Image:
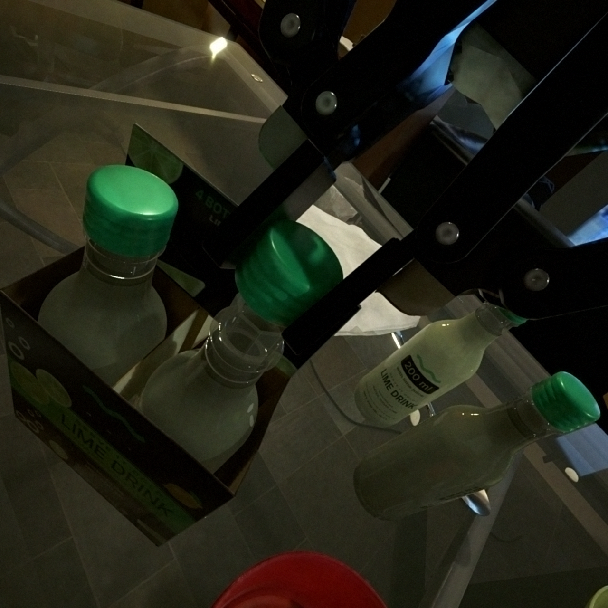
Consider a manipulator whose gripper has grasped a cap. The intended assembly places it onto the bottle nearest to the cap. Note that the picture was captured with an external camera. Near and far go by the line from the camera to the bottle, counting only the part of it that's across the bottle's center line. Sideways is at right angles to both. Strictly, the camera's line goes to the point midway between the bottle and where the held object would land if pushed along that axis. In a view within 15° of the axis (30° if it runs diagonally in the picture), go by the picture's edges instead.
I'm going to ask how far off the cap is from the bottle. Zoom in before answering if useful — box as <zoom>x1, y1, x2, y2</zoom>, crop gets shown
<zoom>180, 240, 310, 370</zoom>
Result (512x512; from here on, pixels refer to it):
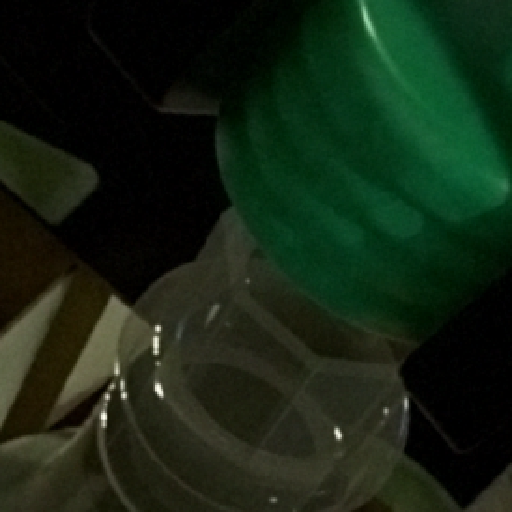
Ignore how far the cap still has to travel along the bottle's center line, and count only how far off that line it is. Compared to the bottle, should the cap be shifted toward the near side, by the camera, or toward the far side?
Toward the far side, 0.6 mm.
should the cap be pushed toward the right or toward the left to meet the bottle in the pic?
toward the right
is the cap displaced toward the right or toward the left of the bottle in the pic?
toward the left
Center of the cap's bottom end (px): (369, 199)
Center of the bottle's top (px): (344, 273)
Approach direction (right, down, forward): [-0.47, 0.60, 0.64]
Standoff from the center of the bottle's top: 8.3 mm
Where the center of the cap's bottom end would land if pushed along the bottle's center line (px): (324, 266)
